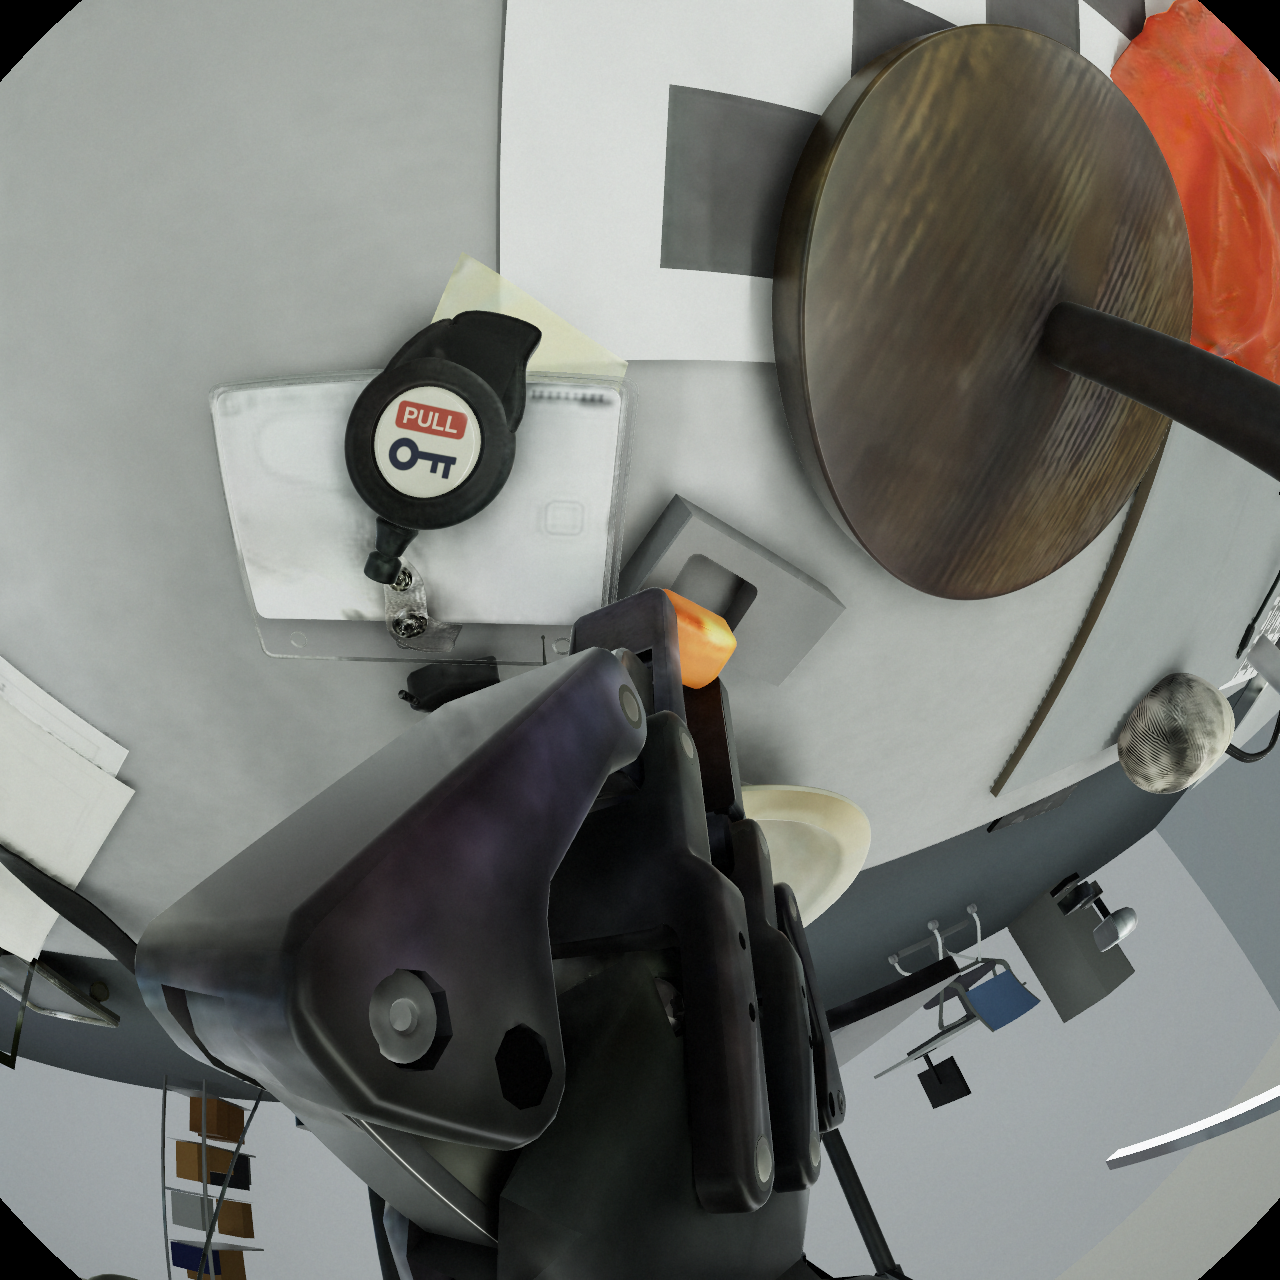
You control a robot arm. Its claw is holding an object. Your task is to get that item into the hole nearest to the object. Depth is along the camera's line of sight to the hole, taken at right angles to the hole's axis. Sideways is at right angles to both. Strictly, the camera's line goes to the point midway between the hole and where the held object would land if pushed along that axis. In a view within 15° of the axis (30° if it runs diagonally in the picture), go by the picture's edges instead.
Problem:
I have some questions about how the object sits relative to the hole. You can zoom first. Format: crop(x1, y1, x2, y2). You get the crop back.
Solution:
crop(530, 420, 850, 740)
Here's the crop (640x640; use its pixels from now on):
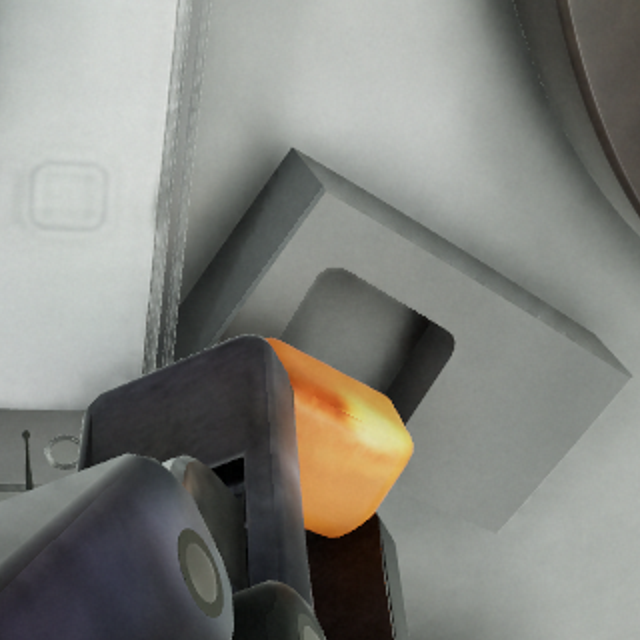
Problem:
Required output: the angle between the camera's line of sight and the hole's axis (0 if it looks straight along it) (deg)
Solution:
40
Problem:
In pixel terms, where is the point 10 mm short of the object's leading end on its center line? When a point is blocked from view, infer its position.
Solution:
(320, 462)
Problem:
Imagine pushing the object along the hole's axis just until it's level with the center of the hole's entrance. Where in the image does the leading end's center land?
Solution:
(281, 389)
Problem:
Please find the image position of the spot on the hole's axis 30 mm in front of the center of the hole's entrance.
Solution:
(460, 517)
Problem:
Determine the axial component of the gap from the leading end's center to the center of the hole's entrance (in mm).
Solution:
4.8
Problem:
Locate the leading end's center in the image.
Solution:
(293, 411)
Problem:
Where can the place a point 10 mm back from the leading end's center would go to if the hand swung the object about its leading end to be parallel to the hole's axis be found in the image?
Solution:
(320, 462)
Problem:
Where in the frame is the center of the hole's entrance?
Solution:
(360, 359)
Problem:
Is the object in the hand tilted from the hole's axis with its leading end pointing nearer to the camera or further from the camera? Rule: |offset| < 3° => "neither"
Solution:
neither
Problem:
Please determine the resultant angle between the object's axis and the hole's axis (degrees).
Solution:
0
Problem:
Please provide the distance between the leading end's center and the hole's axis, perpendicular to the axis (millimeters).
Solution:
10.3
